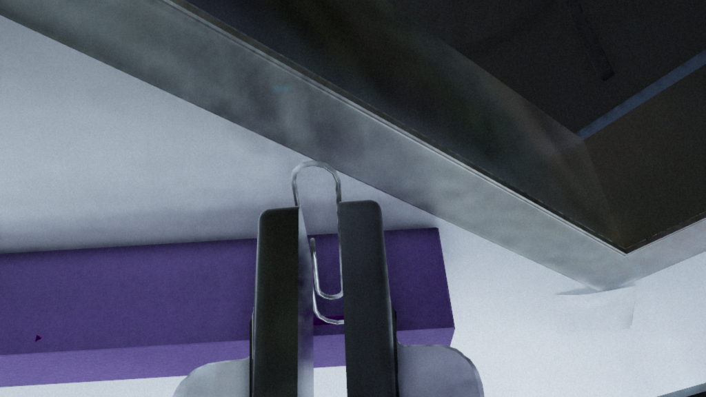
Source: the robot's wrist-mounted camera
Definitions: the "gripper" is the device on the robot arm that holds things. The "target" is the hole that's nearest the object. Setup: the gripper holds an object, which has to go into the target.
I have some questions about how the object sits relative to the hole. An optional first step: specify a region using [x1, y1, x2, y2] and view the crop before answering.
[280, 200, 440, 360]
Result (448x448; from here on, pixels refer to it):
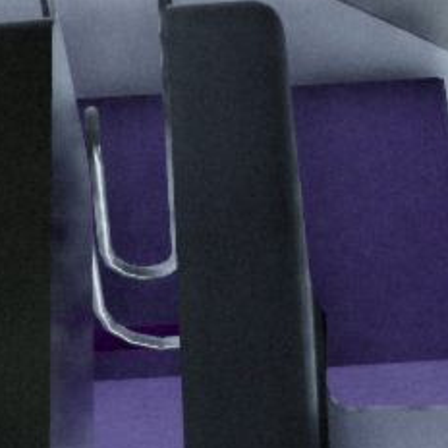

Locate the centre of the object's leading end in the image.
(160, 347)

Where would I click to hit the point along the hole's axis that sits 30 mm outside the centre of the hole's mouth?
(102, 151)

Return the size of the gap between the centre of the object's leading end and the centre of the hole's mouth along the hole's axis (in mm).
1.0

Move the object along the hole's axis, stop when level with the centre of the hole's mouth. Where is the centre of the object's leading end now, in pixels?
(161, 352)

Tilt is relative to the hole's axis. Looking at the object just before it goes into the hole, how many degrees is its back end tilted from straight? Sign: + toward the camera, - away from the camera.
-11°

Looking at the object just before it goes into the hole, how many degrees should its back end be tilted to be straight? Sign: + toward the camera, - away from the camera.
+11°

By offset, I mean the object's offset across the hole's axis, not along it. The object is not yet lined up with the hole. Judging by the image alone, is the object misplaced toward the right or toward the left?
Toward the right

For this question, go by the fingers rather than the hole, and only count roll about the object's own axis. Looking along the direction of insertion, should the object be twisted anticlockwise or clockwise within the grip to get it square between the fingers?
anticlockwise

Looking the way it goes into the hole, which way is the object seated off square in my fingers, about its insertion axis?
Clockwise

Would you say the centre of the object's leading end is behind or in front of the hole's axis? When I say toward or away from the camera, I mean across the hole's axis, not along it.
In front

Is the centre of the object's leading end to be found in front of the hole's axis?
Yes
